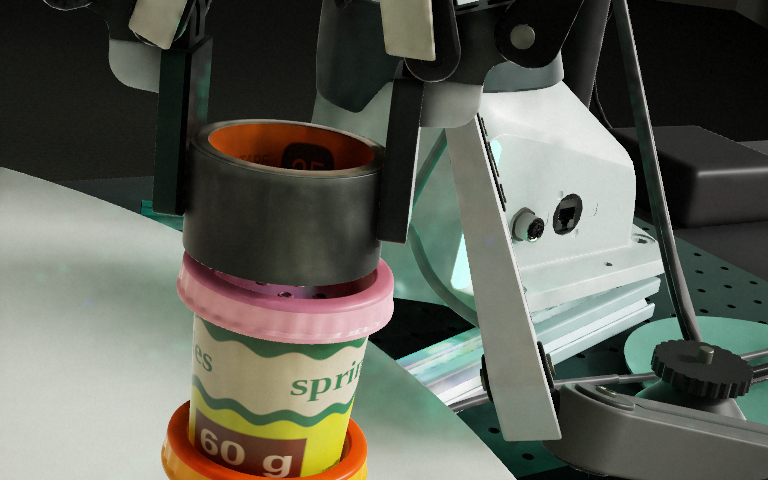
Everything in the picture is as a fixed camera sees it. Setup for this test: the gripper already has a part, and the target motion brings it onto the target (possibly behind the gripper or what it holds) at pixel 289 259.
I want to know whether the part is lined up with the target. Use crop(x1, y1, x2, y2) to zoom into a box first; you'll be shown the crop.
crop(30, 10, 490, 470)
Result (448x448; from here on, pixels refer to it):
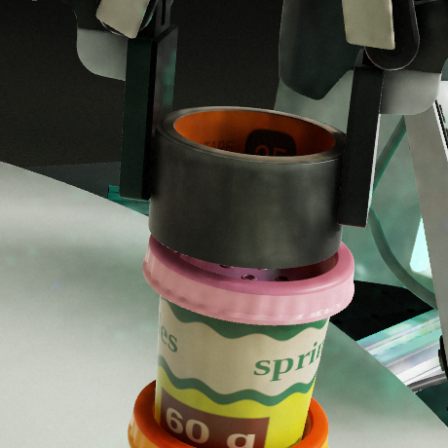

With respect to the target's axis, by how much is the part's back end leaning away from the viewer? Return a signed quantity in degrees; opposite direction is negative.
0.5

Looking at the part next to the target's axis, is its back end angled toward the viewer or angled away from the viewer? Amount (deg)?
Away, 0.5 degrees

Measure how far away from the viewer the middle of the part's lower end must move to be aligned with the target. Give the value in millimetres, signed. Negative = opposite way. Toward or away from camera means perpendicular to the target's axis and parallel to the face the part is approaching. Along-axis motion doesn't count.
0.9

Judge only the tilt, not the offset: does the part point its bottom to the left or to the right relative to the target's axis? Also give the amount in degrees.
Right, 1.3 degrees
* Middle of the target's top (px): [252, 243]
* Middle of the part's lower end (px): [244, 233]
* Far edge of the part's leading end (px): [249, 201]
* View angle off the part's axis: 69.5 degrees
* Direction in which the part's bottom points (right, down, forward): [-0.12, 0.93, 0.34]
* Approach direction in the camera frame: [-0.14, 0.93, 0.34]
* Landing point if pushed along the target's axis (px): [243, 243]
